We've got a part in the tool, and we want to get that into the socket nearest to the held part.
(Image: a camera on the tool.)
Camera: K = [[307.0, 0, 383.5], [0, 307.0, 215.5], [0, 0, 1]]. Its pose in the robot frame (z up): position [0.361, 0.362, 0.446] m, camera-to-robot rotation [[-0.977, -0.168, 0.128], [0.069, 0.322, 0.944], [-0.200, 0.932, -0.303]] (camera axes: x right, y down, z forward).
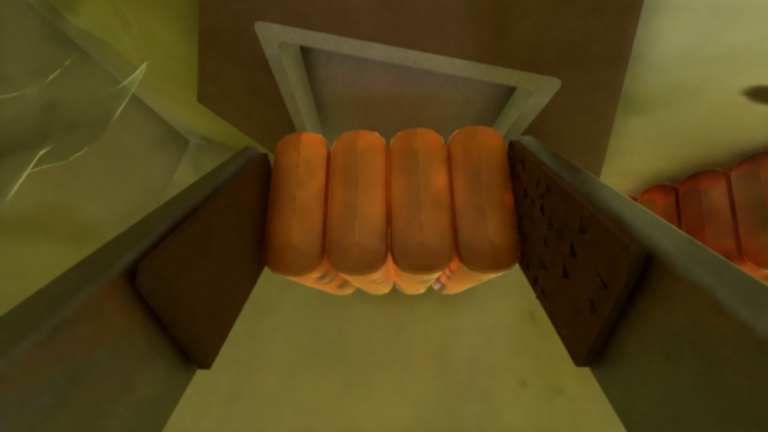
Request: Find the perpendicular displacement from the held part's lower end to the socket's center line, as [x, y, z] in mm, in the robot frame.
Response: [1.0, -5.9, 0.0]
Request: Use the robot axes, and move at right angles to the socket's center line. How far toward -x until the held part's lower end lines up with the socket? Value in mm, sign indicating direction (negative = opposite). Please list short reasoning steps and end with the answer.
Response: Move to the right ≈ -1.9 mm, along [-0.99, 0.15, 0.00]
Move away from the viewer ≈ -5.7 mm, along [0.15, 0.99, 0.00]
x: -1.9 × -0.99 + -5.7 × 0.15 = 1.0 mm
Answer: -1.0
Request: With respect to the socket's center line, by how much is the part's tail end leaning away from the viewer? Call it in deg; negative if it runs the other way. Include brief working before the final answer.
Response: Leading end at (391, 179)
30 mm back along its center line: (392, 258)
If it were straight, that would be at (374, 256)
The difference has a component of 0.3 px toward the viewer
At about 0.52 px/mm, that's 0.3 / 0.52 = 0.6 mm
Its tail end leans asin(0.6 / 30) = 1° that way, so its leading end points away from the viewer
Answer: -1
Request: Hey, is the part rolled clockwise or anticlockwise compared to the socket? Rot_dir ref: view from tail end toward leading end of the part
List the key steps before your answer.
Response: Across its leading end, its midline runs from (315, 182) to (468, 177)
Matched to the socket, that would run from (313, 179) to (467, 180)
So it's rolled about 5° anticlockwise
Answer: Anticlockwise
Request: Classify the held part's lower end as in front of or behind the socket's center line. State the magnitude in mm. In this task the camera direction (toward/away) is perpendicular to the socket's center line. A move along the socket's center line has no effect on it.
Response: Behind, 5.7 mm
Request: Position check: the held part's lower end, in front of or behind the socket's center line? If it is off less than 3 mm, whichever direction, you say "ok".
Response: Behind
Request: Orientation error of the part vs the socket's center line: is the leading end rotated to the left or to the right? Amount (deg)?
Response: Left, 12°
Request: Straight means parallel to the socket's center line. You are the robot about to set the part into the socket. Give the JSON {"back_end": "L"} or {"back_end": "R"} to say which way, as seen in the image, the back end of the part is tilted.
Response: {"back_end": "R"}
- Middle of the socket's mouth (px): (394, 142)
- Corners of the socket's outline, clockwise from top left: (274, 39), (536, 90), (457, 197), (320, 169)
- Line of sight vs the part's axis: 65°
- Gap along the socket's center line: 12.7 mm
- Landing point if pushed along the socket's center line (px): (397, 151)
